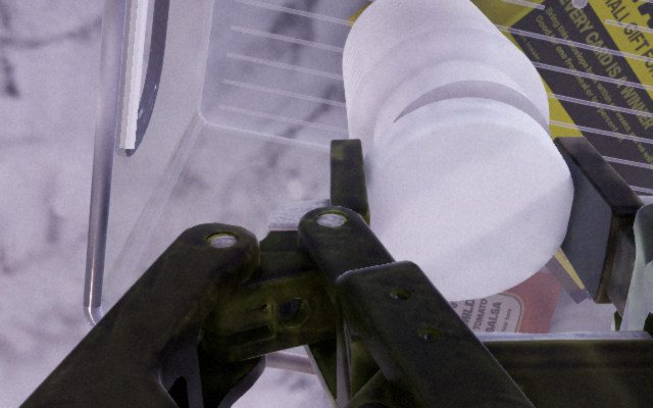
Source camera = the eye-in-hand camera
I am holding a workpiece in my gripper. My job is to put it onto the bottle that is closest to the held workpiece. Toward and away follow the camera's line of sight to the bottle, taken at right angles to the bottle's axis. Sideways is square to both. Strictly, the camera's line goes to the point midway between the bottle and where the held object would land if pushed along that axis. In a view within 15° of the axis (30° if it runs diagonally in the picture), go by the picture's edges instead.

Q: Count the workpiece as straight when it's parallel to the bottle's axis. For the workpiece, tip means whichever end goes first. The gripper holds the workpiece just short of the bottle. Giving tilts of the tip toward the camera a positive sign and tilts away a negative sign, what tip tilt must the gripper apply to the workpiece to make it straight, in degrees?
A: -5°
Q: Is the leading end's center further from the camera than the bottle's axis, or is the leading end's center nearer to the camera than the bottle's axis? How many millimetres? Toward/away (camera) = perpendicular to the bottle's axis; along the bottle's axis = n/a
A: Further, 2.3 mm
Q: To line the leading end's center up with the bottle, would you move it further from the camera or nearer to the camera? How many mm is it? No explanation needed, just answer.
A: Nearer, 2.3 mm
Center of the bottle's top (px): (465, 164)
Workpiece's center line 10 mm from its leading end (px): (465, 215)
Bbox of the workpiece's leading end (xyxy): [355, 97, 560, 272]
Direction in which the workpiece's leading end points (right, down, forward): [-0.01, -0.53, 0.85]
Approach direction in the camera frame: [-0.01, -0.45, 0.90]
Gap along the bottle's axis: 6.4 mm
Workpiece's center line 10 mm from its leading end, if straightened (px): (465, 211)
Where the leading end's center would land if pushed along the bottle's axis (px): (452, 179)
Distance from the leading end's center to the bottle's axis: 4.8 mm
